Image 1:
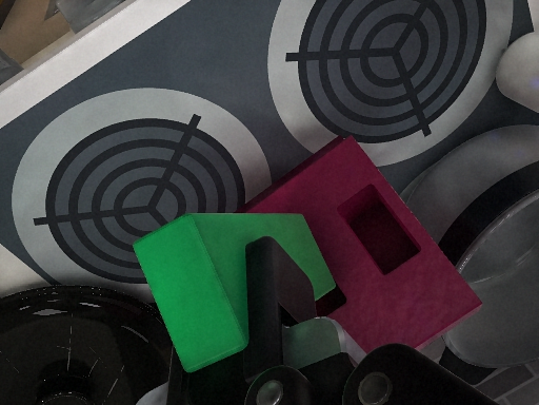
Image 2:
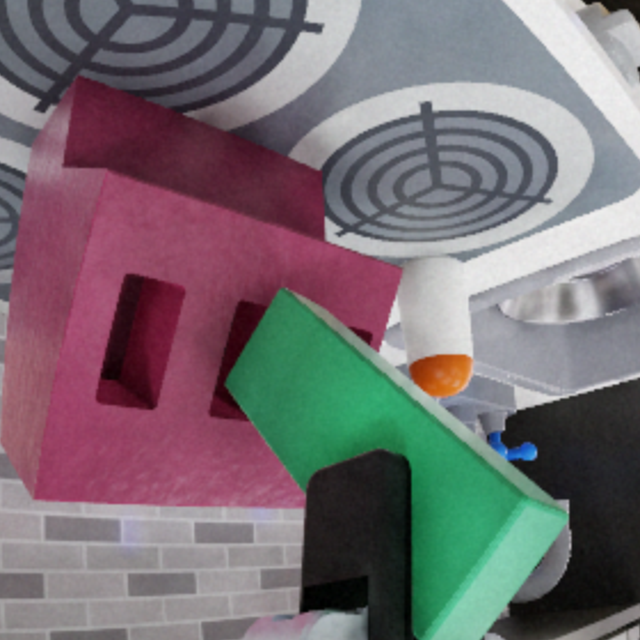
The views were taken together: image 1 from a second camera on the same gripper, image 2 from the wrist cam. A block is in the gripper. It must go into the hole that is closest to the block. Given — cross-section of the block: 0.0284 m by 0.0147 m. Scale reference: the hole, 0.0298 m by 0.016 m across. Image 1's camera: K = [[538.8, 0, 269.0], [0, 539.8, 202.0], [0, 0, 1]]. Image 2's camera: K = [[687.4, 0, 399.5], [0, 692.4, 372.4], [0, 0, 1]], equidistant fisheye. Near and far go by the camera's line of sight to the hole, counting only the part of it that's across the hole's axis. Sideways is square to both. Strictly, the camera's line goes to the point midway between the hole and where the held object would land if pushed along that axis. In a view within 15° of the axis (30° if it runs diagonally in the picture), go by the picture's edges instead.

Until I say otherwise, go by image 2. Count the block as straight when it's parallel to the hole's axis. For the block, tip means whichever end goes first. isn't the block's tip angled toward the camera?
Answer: no
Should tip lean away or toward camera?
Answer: toward
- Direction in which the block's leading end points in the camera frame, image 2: [-0.52, -0.43, 0.73]
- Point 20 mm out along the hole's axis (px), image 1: [290, 270]
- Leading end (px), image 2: [273, 345]
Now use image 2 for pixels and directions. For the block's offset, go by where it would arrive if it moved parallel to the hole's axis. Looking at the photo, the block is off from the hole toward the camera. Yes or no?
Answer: No
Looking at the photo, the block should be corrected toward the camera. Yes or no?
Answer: Yes
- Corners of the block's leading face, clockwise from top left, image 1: [266, 230], [302, 212], [337, 286], [300, 303]
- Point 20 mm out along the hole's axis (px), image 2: [294, 385]
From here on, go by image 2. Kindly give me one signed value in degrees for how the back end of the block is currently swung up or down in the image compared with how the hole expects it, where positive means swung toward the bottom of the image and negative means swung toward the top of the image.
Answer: +12.7°
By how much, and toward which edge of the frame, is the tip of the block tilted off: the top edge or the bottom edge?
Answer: 12.7° toward the top edge
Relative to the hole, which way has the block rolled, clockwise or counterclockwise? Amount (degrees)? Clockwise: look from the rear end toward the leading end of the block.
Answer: 10.6° clockwise
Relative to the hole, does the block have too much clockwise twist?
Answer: Yes.
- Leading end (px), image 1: [301, 257]
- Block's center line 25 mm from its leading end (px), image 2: [316, 391]
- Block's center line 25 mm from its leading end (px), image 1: [281, 264]
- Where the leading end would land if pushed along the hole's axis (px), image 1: [304, 259]
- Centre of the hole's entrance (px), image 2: [249, 363]
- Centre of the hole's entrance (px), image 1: [306, 278]
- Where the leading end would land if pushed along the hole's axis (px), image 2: [265, 341]
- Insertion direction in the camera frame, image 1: [0.32, 0.25, 0.91]
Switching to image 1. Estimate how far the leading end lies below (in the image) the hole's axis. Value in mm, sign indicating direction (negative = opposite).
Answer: -5.6
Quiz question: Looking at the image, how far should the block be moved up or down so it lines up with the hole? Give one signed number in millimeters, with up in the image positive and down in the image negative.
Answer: -5.6 mm
